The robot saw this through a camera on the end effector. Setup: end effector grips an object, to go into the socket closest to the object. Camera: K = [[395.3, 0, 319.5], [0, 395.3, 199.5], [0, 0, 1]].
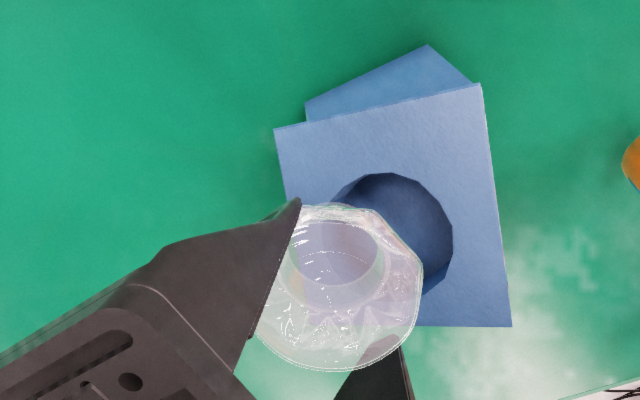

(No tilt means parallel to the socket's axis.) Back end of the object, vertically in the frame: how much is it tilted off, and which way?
10°, down

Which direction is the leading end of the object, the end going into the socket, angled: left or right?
left

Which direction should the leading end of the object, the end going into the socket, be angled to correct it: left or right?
right

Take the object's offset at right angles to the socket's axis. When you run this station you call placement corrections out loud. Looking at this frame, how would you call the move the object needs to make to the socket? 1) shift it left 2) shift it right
2

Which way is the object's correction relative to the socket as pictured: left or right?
Right

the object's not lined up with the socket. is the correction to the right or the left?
to the right

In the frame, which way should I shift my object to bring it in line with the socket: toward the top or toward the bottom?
top

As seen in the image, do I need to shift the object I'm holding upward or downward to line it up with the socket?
upward

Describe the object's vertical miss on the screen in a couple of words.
Too far down
